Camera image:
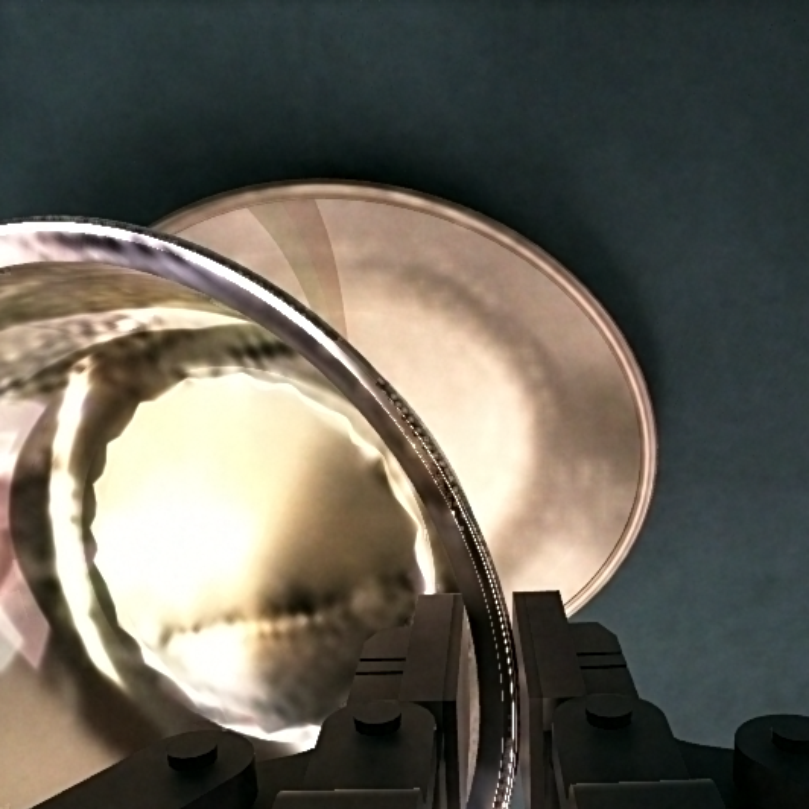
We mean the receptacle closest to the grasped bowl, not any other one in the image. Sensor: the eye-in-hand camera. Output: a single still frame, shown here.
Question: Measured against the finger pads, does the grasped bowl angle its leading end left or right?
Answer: right
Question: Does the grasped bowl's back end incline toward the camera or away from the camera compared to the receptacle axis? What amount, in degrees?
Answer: toward, 16 degrees
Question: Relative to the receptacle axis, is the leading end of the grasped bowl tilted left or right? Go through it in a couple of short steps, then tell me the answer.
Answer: Leading end at (253, 560)
30 mm back along its center line: (159, 622)
If it were straight, that would be at (216, 682)
The difference has a component of 68.9 px left
At about 6.29 px/mm, that's 68.9 / 6.29 = 11.0 mm
Its back end leans asin(11.0 / 30) = 22° that way, so its leading end points right
Answer: right
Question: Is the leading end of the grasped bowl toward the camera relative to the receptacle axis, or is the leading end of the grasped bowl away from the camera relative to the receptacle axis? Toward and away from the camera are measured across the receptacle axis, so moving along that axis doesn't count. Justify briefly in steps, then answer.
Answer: Leading end at (253, 560), receptacle at (353, 470)
Gap along the axis ≈ 44.0 mm
Pushed straight in, it lands at (294, 424)
Its miss has a component of 29.9 px toward the camera
Scale that way ≈ 3.57 px/mm
Offset = 29.9 / 3.57 = 8.4 mm
Answer: toward
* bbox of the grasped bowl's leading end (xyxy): [73, 350, 453, 751]
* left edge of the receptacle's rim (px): (61, 396)
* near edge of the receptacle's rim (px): (426, 213)
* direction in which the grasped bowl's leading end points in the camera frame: [0.31, -0.27, 0.91]
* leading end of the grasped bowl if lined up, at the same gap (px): (323, 609)
